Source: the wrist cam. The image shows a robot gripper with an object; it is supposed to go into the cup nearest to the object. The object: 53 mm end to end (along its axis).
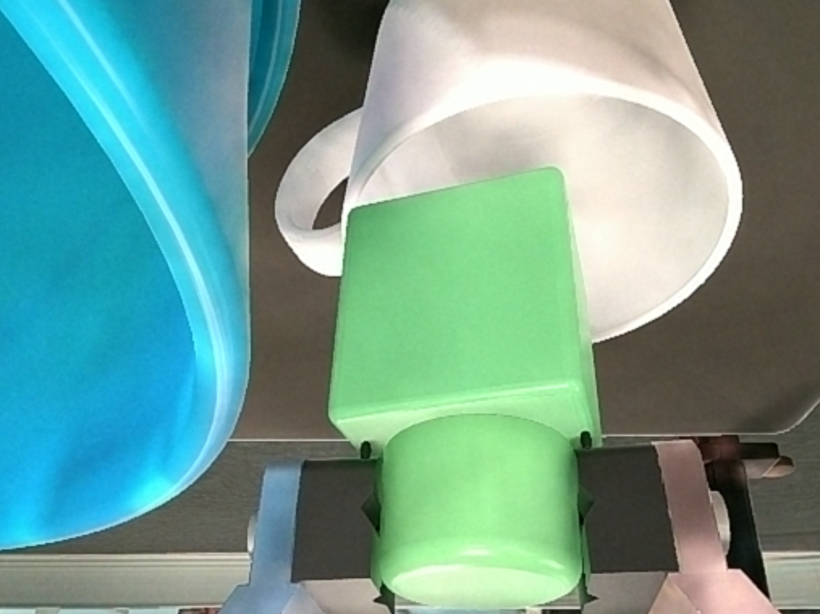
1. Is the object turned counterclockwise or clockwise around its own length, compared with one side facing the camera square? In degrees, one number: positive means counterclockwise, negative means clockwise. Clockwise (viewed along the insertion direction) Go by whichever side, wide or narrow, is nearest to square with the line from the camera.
13

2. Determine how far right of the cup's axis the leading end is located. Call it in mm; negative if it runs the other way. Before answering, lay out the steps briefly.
Leading end at (474, 254), cup at (532, 246)
Gap along the axis ≈ 3.2 mm
Pushed straight in, it lands at (474, 238)
Its miss has a component of 57.9 px left
Scale that way ≈ 6.26 px/mm
Offset = 57.9 / 6.26 = 9.2 mm
Final answer: -9.2

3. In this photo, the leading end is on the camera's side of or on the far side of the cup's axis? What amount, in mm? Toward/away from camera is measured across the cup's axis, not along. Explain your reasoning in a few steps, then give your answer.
Leading end at (474, 254), cup at (532, 246)
Gap along the axis ≈ 3.2 mm
Pushed straight in, it lands at (474, 238)
Its miss has a component of 12.9 px towards the camera
Scale that way ≈ 4.06 px/mm
Offset = 12.9 / 4.06 = 3.2 mm
Final answer: Camera's side, 3.2 mm

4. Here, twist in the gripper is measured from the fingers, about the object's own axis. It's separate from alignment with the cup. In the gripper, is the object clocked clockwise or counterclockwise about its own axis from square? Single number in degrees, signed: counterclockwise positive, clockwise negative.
10

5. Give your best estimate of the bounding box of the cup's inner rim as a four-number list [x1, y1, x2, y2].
[353, 93, 729, 344]

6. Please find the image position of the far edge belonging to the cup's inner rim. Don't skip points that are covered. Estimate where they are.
(532, 344)

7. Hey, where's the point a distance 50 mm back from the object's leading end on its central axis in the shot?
(479, 566)

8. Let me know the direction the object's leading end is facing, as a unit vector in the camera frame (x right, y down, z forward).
[0.03, -0.87, 0.49]

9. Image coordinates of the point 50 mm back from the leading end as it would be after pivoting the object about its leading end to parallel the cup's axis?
(483, 568)

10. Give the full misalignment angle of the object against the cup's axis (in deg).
1°
